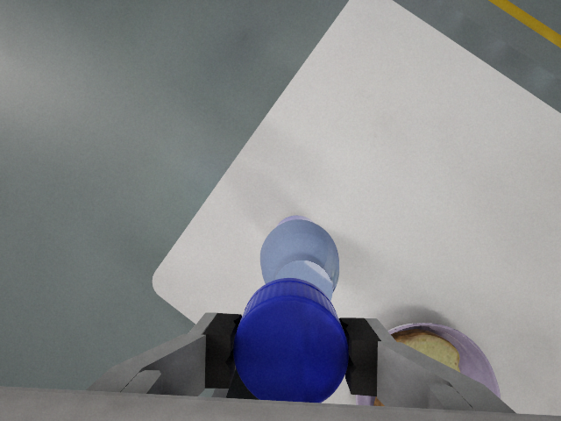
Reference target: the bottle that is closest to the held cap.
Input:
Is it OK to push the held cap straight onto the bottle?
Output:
No. Shift the held cap 0.0077 m right and 0.0016 m closer to the camera. Then guide it straight on.
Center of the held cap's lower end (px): (289,324)
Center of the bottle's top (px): (303,289)
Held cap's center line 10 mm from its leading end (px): (289,339)
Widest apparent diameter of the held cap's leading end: 96 px
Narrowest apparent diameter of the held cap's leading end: 93 px
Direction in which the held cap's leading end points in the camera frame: [0.05, 0.01, 1.00]
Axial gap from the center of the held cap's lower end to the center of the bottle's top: 0.0326 m
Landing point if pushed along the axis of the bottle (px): (290,292)
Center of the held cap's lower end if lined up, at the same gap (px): (307,320)
